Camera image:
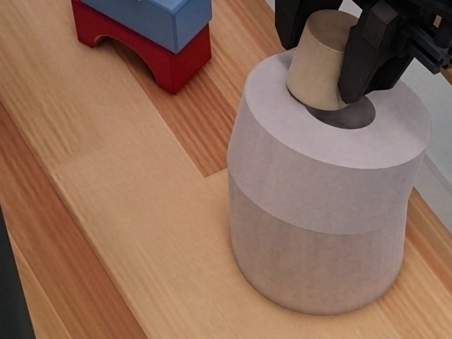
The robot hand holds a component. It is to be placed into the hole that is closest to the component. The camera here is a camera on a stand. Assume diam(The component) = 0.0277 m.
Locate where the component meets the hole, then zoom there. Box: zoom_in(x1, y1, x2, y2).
zoom_in(180, 0, 400, 220)
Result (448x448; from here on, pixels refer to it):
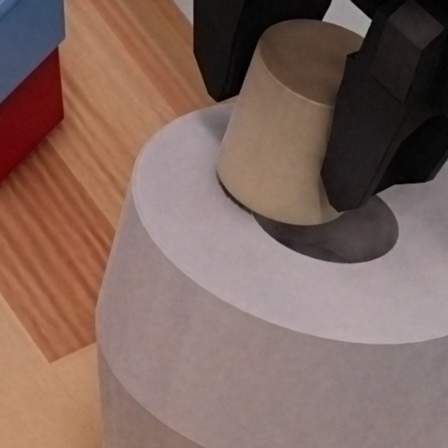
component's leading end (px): (283, 180)
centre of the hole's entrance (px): (324, 215)
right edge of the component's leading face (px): (349, 203)
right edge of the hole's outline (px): (398, 238)
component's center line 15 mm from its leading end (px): (305, 121)
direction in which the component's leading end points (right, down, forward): [-0.25, 0.72, 0.64]
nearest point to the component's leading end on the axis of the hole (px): (325, 209)
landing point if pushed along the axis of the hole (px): (281, 185)

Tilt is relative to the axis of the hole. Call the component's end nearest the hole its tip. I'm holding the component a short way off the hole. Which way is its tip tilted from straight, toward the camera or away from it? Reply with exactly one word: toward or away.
away

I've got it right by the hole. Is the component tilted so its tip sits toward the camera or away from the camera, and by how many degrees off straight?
Tip away from the camera, 2°

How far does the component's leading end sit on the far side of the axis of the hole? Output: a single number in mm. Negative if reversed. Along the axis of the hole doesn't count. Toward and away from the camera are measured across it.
5.5

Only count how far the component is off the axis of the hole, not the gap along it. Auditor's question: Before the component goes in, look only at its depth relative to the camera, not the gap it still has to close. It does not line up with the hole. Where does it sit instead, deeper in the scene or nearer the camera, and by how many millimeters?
Deeper in the scene, 5.5 mm

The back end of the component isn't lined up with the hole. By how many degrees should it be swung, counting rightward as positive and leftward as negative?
-3°

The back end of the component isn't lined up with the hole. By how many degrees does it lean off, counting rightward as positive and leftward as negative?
+3°
